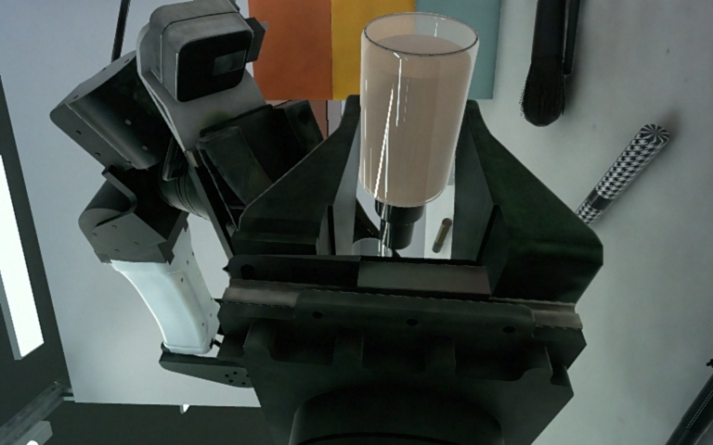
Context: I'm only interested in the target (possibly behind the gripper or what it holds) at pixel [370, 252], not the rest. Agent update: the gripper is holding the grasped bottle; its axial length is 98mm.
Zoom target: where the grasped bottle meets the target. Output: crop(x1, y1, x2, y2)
crop(250, 90, 480, 320)
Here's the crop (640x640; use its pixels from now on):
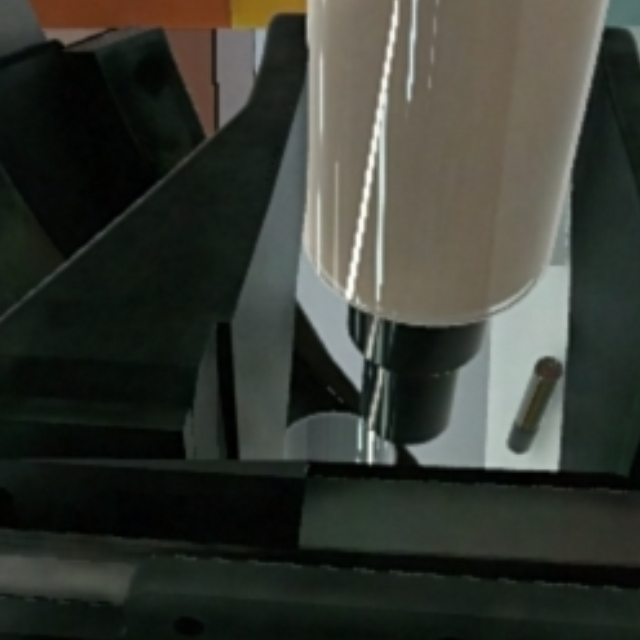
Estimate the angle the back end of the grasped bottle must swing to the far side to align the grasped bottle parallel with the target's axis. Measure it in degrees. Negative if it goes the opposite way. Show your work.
If it were straight, the grasped bottle would be seen about 48° from end-on
It's seen about 43° from end-on
Its back end leans 48 - 43 = 5° to the near side, so its leading end points to the far side
Answer: 5
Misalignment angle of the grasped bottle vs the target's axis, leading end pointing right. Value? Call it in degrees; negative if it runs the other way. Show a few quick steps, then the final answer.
Leading end at (405, 414)
50 mm back along its center line: (433, 180)
If it were straight, that would be at (436, 164)
The difference has a component of 2.1 px left
At about 6.91 px/mm, that's 2.1 / 6.91 = 0.3 mm
Its back end leans asin(0.3 / 50) = 0° that way
Answer: 0
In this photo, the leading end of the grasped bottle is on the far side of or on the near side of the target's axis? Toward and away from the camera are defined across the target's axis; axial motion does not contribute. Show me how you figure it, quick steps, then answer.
Leading end at (405, 414), target at (336, 452)
Gap along the axis ≈ 16.6 mm
Pushed straight in, it lands at (397, 479)
Its miss has a component of 21.1 px to the near side
Scale that way ≈ 3.8 px/mm
Offset = 21.1 / 3.8 = 5.6 mm
Answer: near side
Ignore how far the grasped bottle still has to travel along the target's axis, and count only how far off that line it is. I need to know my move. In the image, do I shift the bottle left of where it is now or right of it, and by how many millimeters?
Left of it, 11.9 mm
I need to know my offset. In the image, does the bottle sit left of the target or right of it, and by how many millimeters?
Right of it, 11.9 mm
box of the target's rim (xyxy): [279, 414, 391, 493]
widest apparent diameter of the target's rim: 113 px
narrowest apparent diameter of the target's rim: 78 px
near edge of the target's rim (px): (331, 493)
